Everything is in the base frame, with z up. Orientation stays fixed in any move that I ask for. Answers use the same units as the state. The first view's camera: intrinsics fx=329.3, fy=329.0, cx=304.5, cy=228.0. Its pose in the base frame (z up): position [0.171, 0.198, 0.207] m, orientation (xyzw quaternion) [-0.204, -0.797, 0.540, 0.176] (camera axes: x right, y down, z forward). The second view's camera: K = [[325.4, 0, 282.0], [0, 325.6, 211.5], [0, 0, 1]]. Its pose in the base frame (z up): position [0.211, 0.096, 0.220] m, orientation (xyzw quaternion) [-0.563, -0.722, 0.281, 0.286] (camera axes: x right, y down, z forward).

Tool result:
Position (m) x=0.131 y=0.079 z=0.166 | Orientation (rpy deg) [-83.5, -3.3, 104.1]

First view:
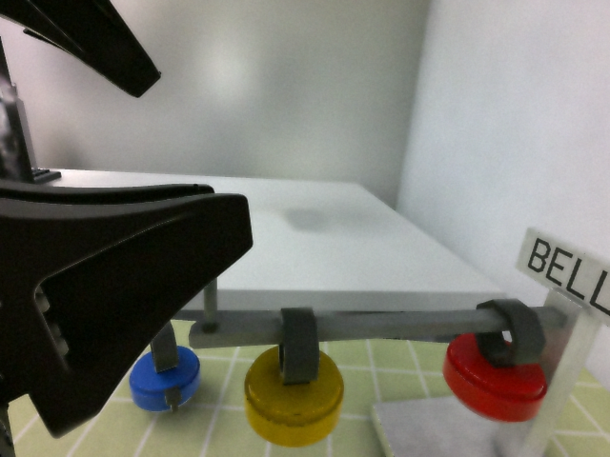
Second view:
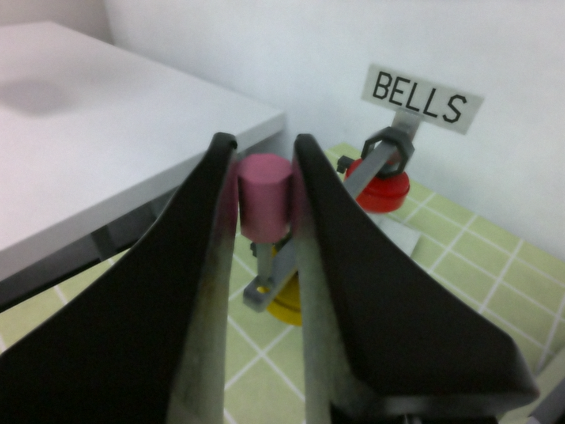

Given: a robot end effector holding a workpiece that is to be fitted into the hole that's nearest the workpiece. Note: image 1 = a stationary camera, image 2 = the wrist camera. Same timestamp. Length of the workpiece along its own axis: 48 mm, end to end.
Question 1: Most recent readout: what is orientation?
[-83.5, -3.3, 104.1]
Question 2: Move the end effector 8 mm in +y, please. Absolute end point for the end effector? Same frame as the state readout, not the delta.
x=0.131 y=0.087 z=0.166
